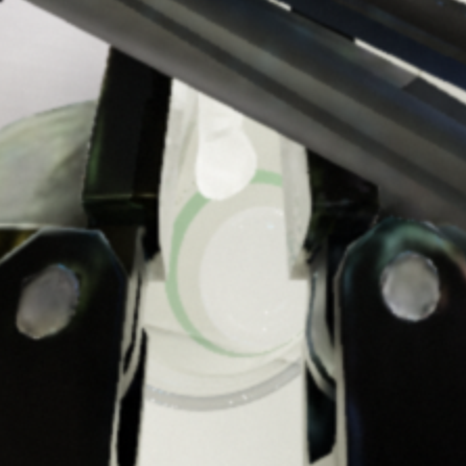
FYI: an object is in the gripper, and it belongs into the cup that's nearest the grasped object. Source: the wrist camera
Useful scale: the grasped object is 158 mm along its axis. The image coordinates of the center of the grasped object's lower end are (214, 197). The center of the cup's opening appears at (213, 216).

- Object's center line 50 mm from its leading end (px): (218, 152)
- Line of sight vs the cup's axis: 17°
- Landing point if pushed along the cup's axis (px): (214, 197)
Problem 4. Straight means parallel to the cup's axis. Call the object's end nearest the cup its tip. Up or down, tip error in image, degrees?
Up 2°
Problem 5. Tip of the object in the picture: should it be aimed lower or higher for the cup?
lower
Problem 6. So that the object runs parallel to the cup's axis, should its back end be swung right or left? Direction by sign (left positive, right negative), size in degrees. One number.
12
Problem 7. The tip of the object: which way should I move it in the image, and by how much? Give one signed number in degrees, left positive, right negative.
-12°
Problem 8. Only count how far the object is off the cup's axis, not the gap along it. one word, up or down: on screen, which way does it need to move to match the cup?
down
